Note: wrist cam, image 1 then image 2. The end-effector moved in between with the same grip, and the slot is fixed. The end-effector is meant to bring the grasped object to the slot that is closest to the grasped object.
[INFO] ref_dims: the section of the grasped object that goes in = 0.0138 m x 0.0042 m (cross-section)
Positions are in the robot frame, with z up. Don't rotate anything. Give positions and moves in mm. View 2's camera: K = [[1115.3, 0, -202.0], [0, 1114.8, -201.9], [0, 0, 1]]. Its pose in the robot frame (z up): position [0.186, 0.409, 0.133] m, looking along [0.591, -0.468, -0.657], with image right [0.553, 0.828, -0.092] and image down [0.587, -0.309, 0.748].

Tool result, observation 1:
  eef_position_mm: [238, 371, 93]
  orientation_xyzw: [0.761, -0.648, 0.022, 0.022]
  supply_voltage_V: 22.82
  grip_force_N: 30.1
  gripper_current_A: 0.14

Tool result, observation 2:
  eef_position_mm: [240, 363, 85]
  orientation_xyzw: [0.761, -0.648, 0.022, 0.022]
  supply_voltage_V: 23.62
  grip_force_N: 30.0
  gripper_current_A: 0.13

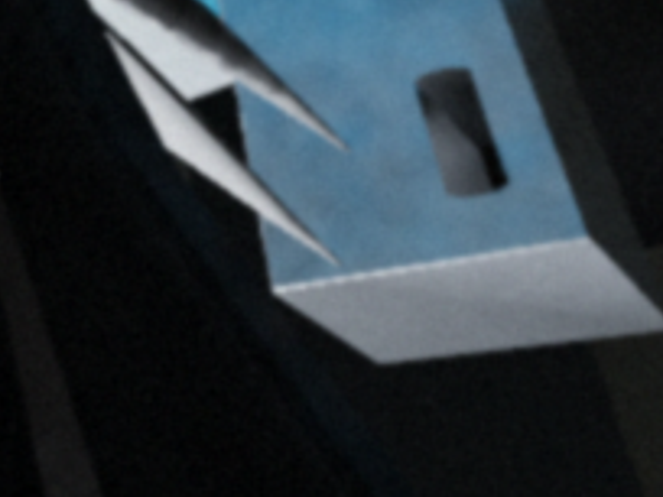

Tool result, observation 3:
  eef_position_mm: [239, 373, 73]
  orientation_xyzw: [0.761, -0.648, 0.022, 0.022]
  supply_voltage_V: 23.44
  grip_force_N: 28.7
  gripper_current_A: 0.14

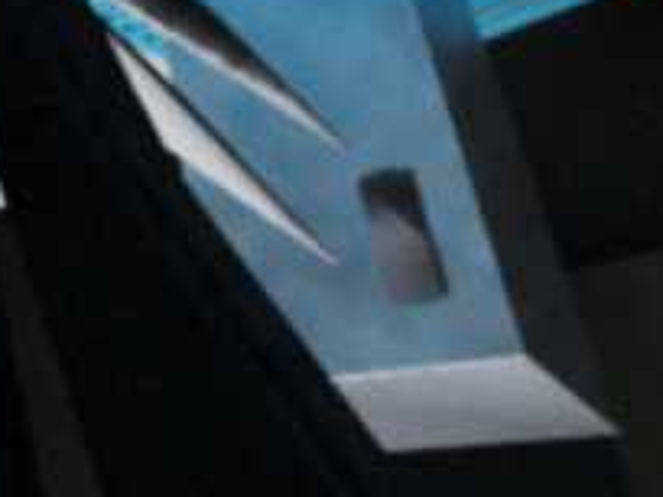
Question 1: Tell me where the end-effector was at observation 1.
[238, 371, 93]

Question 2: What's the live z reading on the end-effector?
73 mm

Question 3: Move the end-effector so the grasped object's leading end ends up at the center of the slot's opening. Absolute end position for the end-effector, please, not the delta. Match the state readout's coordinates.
[251, 377, 72]

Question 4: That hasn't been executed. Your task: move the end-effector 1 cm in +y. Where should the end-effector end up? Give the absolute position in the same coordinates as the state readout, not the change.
[239, 383, 73]
